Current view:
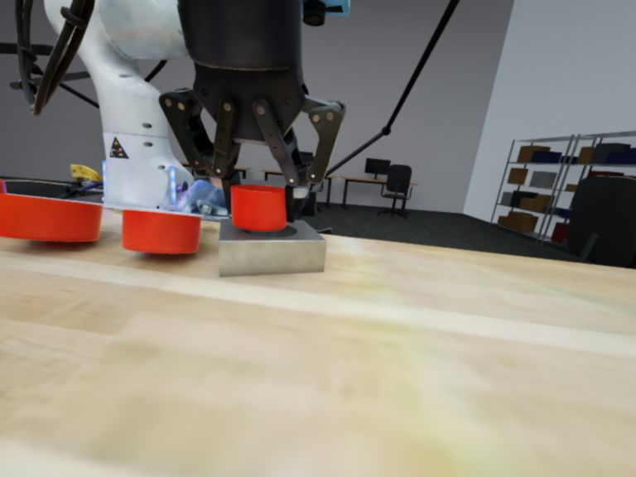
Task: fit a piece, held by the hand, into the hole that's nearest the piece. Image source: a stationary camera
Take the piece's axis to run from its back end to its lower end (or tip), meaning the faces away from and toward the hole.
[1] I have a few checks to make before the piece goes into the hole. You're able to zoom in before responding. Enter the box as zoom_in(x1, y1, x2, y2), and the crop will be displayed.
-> zoom_in(180, 140, 310, 270)
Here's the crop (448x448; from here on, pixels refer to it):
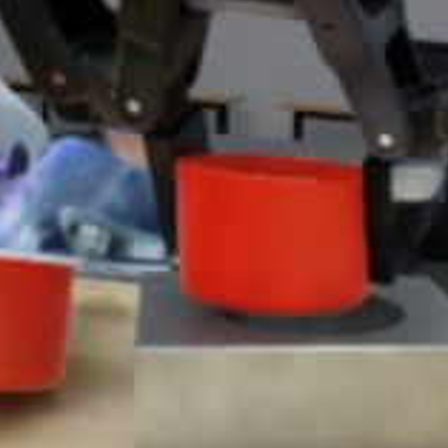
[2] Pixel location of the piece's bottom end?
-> [276, 294]
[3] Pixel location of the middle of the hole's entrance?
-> [311, 308]
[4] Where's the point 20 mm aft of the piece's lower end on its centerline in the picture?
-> [278, 222]
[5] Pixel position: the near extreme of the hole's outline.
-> [312, 335]
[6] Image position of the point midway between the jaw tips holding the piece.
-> [290, 260]
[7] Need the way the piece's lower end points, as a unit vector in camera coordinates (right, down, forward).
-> [-0.10, 0.96, 0.27]
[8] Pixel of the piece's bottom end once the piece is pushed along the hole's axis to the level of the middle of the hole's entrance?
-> [275, 306]
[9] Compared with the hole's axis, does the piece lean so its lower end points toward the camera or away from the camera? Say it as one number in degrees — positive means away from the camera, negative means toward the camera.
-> 0
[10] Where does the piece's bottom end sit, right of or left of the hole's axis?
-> left
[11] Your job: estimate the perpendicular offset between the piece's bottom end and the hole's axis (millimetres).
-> 10
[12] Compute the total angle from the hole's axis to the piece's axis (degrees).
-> 1
